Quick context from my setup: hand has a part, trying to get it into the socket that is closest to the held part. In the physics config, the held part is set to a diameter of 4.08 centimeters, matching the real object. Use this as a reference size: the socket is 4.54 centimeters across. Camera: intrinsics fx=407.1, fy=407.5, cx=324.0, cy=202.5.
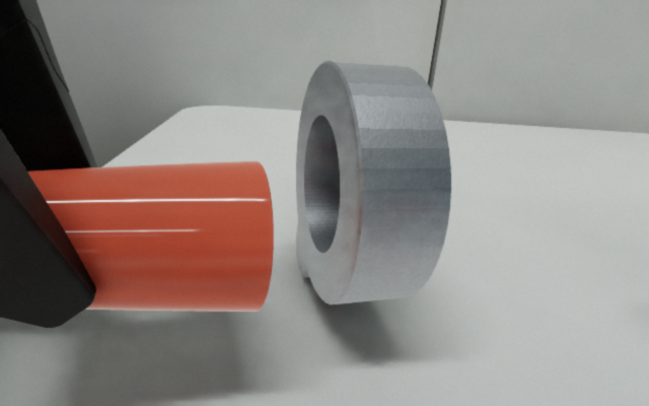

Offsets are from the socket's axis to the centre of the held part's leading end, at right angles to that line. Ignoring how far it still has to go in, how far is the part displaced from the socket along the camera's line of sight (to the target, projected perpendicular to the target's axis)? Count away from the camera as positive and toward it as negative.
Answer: -17.4 mm

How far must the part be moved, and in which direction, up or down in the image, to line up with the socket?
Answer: 14.7 mm up

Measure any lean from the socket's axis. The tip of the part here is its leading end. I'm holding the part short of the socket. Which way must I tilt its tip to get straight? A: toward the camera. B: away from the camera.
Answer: A

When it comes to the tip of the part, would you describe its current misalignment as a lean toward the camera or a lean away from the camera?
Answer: Away

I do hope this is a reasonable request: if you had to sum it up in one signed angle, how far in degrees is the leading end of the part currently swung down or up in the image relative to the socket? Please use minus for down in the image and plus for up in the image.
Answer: -2°

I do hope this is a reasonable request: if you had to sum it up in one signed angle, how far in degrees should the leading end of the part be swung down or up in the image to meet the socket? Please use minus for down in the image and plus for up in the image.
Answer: +2°

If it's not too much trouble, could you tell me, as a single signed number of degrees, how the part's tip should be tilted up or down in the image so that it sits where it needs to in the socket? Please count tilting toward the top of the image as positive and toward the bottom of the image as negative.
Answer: +2°
